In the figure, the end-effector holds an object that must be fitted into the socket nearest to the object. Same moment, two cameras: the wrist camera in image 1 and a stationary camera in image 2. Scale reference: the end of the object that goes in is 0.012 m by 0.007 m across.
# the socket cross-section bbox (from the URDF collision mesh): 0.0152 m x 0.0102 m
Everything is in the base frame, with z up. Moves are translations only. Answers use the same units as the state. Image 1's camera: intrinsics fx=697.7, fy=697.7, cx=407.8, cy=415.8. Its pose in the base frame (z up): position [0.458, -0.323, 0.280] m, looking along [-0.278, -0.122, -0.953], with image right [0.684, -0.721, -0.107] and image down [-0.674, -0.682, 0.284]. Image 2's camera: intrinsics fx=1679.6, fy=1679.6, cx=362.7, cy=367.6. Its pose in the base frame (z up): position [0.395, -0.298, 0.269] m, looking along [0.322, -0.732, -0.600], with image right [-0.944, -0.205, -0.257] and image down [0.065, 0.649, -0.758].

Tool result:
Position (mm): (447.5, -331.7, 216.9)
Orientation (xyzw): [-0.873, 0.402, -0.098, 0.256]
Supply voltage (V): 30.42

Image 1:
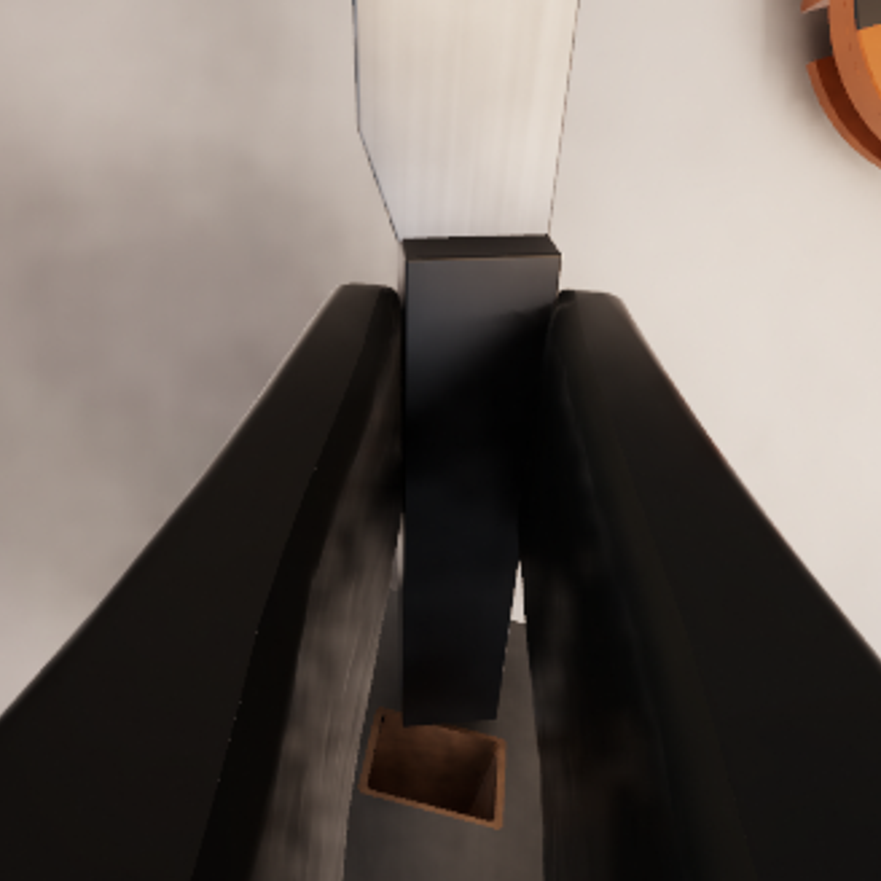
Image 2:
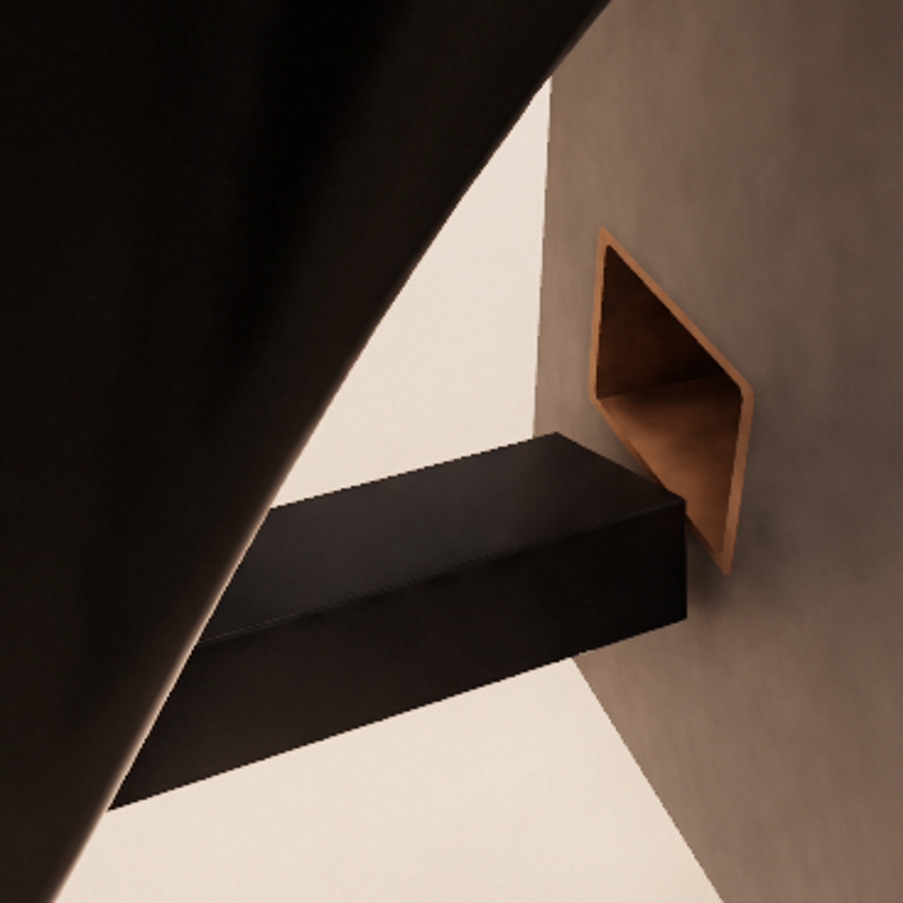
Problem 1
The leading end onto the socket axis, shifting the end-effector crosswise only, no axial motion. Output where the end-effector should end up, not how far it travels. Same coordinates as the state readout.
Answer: (445.7, -332.7, 224.7)

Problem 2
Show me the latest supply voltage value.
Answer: 30.42 V

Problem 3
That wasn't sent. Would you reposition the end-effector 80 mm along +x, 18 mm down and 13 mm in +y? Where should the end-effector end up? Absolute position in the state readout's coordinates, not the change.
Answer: (527.5, -318.7, 198.9)
